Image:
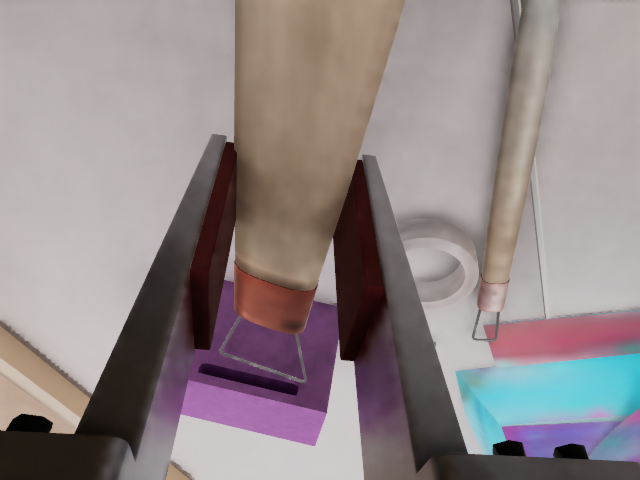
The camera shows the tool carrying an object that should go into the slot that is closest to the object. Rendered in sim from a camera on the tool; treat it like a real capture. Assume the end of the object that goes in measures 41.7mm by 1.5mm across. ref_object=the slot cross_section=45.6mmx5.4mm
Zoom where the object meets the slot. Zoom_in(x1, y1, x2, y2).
zoom_in(60, 30, 440, 410)
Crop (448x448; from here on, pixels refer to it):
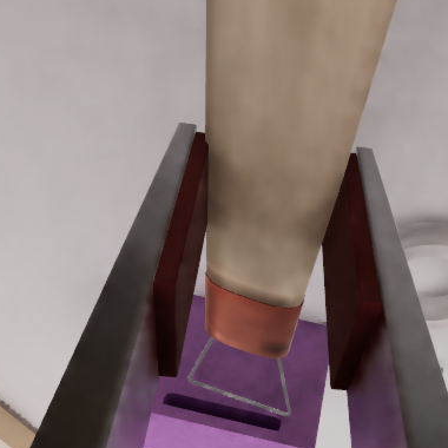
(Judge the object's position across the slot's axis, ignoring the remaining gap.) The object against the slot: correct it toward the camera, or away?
toward the camera
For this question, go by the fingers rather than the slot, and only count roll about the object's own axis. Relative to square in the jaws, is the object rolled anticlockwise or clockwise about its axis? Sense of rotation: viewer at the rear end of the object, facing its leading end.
clockwise
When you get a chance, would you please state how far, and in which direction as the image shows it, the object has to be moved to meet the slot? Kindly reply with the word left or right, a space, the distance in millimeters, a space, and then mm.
left 5.7 mm
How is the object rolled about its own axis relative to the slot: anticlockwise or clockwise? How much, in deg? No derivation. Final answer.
clockwise, 5°
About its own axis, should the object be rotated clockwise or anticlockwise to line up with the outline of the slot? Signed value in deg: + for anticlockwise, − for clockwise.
5
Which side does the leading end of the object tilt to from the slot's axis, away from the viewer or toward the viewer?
away
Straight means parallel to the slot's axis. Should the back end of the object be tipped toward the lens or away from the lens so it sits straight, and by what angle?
Away from the lens, 9°
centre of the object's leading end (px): (238, 398)
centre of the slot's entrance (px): (222, 411)
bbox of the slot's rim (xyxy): [161, 391, 282, 431]
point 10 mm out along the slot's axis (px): (223, 397)
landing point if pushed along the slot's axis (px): (238, 401)
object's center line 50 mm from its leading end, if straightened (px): (248, 315)
